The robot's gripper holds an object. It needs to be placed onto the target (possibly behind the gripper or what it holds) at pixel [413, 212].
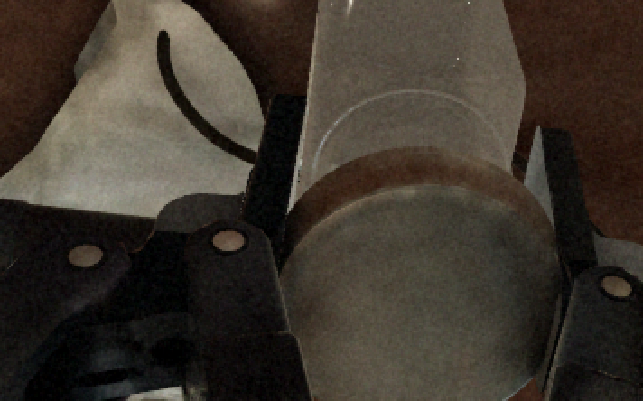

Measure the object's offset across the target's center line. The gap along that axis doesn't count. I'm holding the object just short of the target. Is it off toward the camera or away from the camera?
It's off toward the camera.

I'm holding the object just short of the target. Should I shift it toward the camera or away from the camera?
I should shift it away from the camera.
